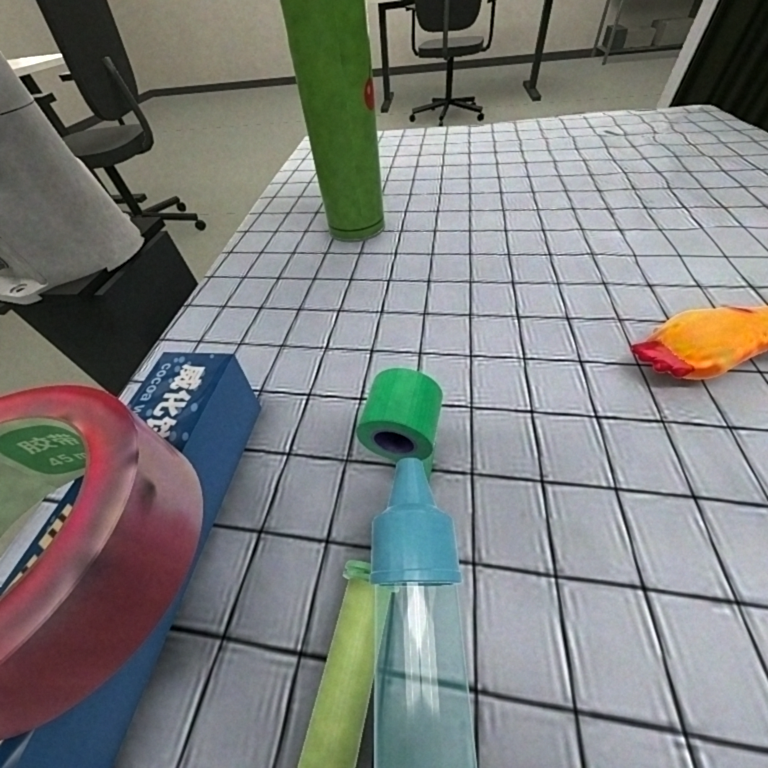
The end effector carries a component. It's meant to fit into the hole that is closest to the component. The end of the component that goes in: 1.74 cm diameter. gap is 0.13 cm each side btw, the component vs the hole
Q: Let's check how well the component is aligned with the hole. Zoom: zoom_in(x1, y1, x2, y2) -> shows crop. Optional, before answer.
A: zoom_in(320, 390, 530, 600)
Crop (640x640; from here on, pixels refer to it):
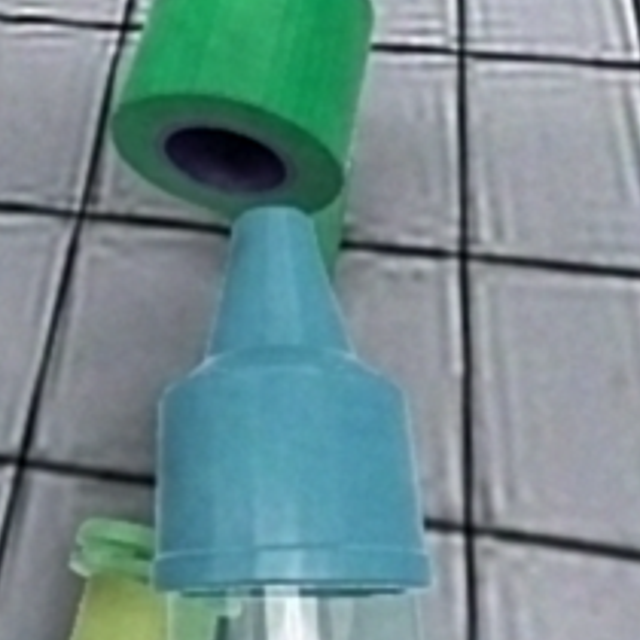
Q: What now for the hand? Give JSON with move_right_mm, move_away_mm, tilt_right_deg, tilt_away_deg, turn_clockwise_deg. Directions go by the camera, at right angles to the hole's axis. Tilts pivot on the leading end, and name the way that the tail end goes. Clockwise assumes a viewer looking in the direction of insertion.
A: {"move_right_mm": -9.1, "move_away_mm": 5.4, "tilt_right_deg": -15, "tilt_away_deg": -4, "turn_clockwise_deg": 0}
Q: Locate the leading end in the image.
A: (272, 218)
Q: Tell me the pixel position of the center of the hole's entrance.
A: (224, 160)
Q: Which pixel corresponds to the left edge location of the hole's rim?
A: (164, 144)
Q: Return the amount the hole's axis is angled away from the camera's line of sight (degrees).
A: 62.4
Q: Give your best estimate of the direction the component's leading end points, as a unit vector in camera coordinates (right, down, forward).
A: [-0.01, -0.84, 0.54]
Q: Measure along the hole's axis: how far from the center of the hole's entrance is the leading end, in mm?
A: 10.0 mm
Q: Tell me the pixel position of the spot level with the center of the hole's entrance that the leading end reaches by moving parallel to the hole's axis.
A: (285, 159)
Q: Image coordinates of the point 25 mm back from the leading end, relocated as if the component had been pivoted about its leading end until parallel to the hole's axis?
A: (234, 386)
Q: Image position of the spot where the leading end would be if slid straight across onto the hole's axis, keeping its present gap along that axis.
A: (209, 217)
